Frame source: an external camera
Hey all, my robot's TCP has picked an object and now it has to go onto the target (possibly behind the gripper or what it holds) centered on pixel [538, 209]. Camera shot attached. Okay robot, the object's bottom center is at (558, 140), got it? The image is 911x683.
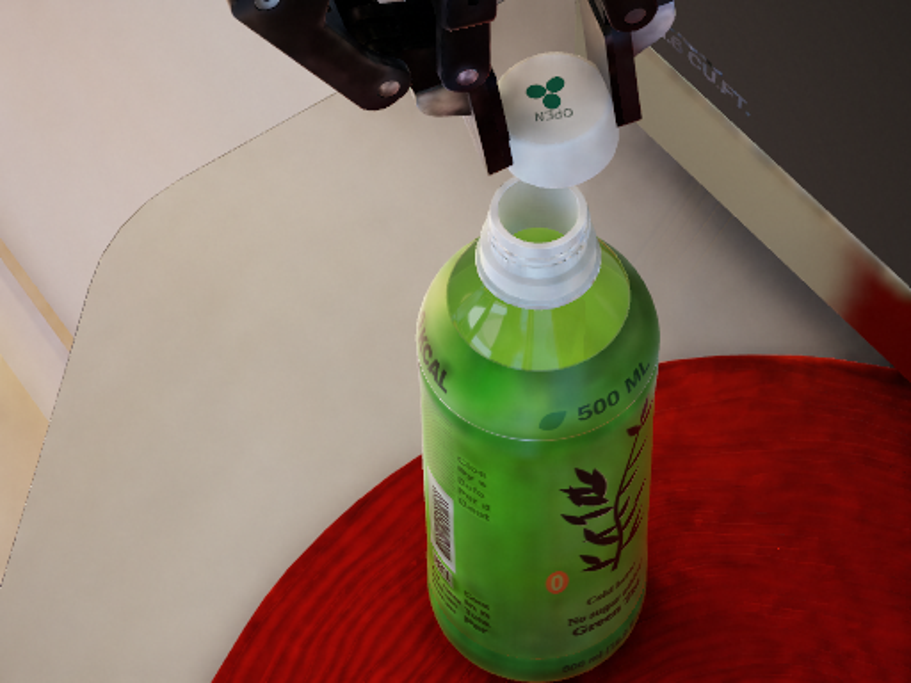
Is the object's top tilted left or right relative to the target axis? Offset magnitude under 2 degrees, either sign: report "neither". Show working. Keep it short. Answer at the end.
Bottom at (558, 140)
10 mm back along its center line: (554, 116)
If it were straight, that would be at (559, 115)
The difference has a component of 4.7 px left
At about 4.12 px/mm, that's 4.7 / 4.12 = 1.1 mm
Its top leans asin(1.1 / 10) = 6° that way, so its bottom points right
=> left
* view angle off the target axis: 36 degrees
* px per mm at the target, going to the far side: 3.2
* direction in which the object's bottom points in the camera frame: [0.14, 0.52, 0.84]
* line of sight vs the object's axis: 36 degrees
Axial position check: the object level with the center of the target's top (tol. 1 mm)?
no
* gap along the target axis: 28.1 mm
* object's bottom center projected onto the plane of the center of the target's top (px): (557, 208)
